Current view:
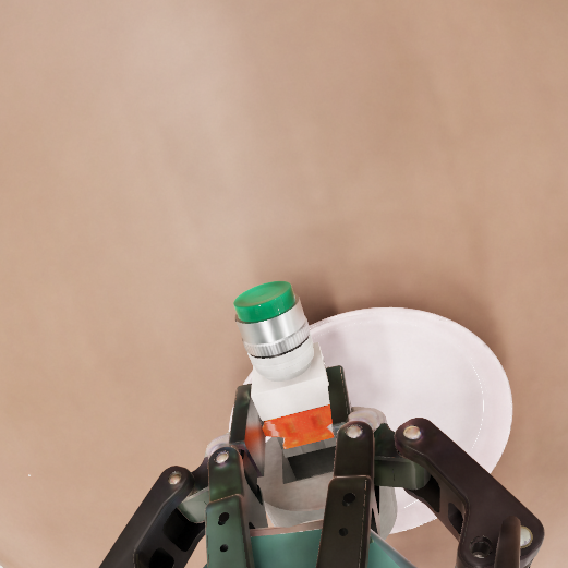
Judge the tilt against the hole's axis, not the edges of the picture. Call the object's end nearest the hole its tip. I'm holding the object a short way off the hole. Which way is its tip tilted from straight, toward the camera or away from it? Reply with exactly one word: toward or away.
away
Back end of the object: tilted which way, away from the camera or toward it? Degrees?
Toward the camera, 6°
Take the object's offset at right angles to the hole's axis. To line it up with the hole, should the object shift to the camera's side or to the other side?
the camera's side
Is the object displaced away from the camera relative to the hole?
Yes
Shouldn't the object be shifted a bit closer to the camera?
Yes
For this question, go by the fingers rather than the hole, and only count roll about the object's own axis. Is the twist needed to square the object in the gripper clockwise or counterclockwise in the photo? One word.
clockwise
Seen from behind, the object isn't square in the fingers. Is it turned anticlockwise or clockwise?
anticlockwise
